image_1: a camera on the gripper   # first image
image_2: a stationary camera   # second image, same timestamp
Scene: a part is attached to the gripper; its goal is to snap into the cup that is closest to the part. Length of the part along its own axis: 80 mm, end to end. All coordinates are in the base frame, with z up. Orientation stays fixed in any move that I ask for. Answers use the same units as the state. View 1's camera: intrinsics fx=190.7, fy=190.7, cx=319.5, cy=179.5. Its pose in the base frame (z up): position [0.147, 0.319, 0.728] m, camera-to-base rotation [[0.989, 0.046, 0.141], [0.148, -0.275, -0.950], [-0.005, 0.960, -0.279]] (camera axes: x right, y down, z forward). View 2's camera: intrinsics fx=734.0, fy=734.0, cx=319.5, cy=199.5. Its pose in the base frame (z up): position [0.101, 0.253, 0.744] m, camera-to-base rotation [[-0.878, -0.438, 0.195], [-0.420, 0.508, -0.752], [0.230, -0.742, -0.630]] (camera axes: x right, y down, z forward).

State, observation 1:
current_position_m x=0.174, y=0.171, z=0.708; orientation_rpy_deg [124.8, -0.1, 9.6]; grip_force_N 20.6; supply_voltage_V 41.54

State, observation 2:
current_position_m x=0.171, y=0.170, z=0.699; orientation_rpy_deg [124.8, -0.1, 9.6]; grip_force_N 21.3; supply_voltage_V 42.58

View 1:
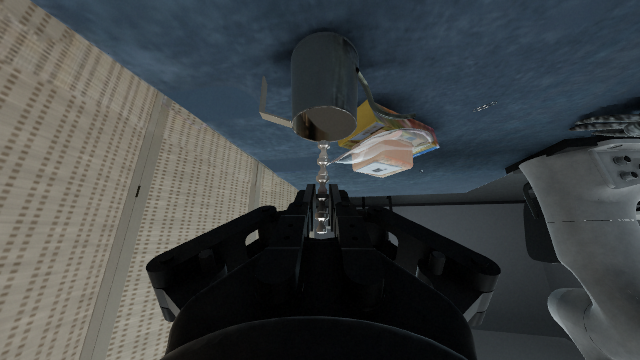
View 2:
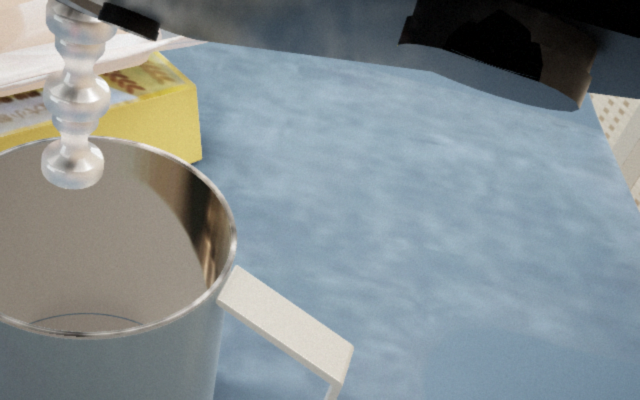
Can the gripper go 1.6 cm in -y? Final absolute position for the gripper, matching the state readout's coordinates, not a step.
x=0.171, y=0.154, z=0.699
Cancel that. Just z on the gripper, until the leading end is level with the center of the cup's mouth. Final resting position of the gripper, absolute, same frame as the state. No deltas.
x=0.171, y=0.170, z=0.676
